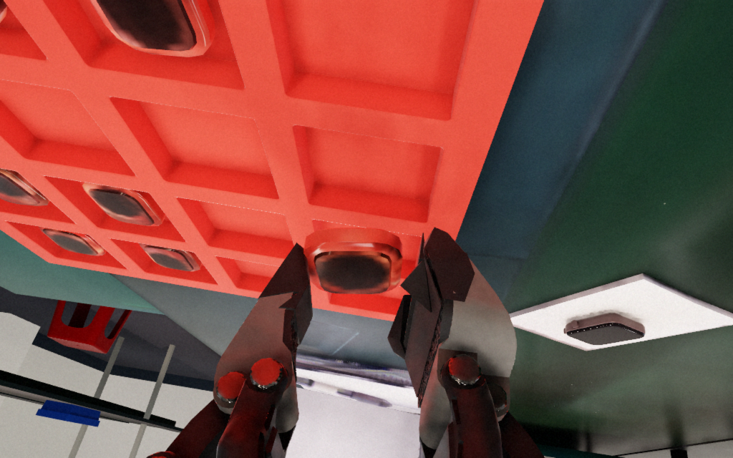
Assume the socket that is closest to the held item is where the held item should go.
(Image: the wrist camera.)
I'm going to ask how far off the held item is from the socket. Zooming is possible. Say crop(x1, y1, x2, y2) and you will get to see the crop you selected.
crop(230, 30, 520, 320)
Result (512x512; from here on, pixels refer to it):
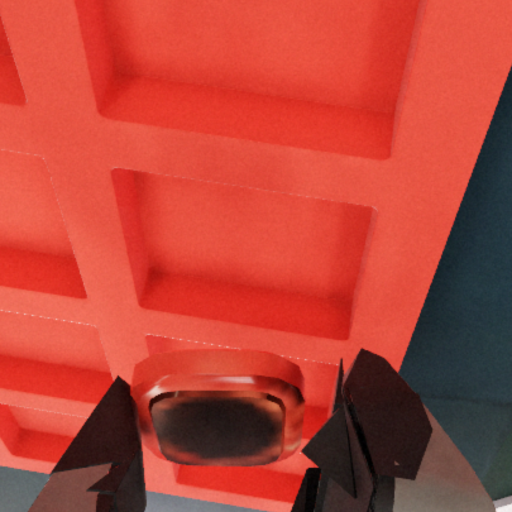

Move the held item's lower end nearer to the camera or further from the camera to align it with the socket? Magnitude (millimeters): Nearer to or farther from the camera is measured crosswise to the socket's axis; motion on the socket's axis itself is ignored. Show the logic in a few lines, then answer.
Leading end at (220, 390), socket at (242, 265)
Gap along the axis ≈ 30.0 mm
Pushed straight in, it lands at (244, 267)
Its miss has a component of 1.9 px further from the camera
Scale that way ≈ 2.58 px/mm
Offset = 1.9 / 2.58 = 0.7 mm
Final answer: 0.7 mm nearer

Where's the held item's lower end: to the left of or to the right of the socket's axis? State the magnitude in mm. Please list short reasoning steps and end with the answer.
Leading end at (220, 390), socket at (242, 265)
Gap along the axis ≈ 30.0 mm
Pushed straight in, it lands at (244, 267)
Its miss has a component of 2.1 px to the right
Scale that way ≈ 4.62 px/mm
Offset = 2.1 / 4.62 = 0.5 mm
Final answer: 0.5 mm right

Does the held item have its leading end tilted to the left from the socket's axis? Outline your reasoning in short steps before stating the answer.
Leading end at (220, 390)
10 mm back along its center line: (218, 436)
If it were straight, that would be at (211, 436)
The difference has a component of 7.2 px to the right
At about 5.16 px/mm, that's 7.2 / 5.16 = 1.4 mm
Its rear end leans asin(1.4 / 10) = 8° that way, so its leading end points to the left
Final answer: Yes

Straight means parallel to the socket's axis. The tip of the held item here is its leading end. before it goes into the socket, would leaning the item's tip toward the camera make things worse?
no
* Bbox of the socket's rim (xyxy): [110, 167, 387, 342]
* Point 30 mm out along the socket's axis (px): (218, 389)
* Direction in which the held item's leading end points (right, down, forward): [0.02, -0.86, 0.51]
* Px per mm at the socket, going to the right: 4.6
